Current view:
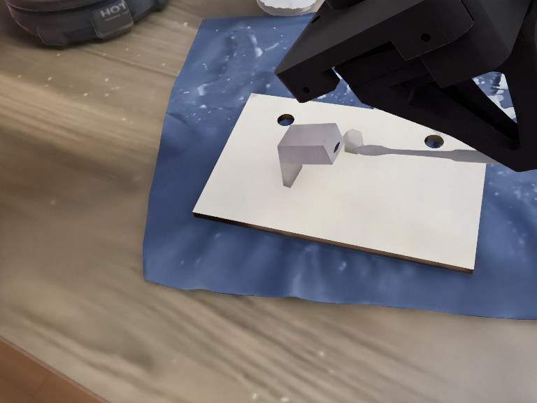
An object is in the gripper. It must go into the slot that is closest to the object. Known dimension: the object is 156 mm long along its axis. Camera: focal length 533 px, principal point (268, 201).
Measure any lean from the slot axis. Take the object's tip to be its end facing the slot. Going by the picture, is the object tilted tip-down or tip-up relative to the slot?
tip-up
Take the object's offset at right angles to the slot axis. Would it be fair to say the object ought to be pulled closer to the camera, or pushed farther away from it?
pushed
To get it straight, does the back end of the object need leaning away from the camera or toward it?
Toward the camera
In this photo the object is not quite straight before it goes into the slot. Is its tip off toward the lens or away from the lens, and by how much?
Toward the lens, 2°
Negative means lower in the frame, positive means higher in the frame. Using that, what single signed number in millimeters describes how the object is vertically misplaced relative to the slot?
-0.9 mm
